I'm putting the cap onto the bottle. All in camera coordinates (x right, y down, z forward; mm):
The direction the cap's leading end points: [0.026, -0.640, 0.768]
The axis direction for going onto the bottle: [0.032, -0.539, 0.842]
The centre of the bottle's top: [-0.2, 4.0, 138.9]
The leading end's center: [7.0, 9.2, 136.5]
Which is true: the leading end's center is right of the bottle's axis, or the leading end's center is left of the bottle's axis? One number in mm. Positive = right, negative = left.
7.3
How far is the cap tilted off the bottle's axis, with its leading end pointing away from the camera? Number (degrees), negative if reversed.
-7
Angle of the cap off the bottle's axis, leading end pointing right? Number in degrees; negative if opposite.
0
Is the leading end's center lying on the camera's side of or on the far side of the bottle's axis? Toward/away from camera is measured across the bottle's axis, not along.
Far side
